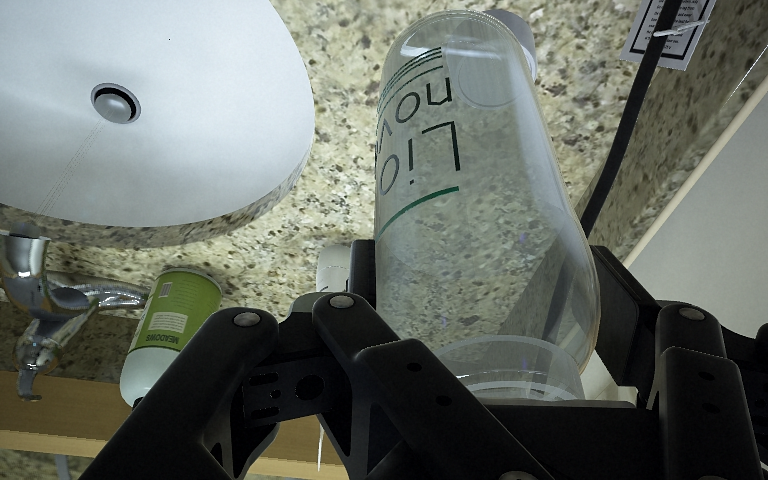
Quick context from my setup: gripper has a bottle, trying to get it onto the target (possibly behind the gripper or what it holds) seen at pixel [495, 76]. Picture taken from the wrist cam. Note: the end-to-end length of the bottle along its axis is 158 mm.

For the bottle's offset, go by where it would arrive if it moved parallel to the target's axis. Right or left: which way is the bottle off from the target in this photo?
It's off to the left.
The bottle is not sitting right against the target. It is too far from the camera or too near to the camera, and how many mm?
Too near to the camera, by 7.3 mm.
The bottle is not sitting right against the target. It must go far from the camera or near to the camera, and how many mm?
Far from the camera, by 7.3 mm.
